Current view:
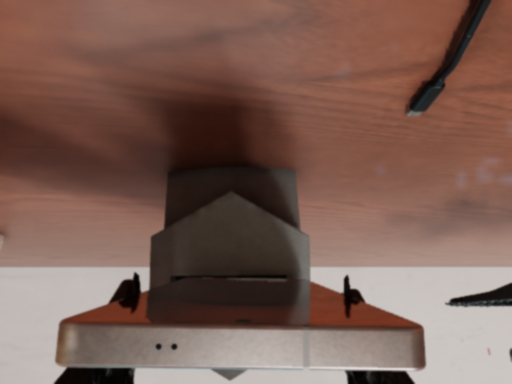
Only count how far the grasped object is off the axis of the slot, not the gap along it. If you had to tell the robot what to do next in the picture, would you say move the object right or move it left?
I'd say move it left.
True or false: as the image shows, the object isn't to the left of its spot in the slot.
True
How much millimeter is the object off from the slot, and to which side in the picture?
10 mm to the right
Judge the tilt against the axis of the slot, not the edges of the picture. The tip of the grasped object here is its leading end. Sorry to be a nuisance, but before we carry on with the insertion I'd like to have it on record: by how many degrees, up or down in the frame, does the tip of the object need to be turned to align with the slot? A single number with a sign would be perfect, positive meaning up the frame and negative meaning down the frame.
+3°
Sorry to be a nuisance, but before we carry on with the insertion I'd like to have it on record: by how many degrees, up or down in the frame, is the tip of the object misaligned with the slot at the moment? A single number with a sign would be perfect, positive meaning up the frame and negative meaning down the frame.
-3°
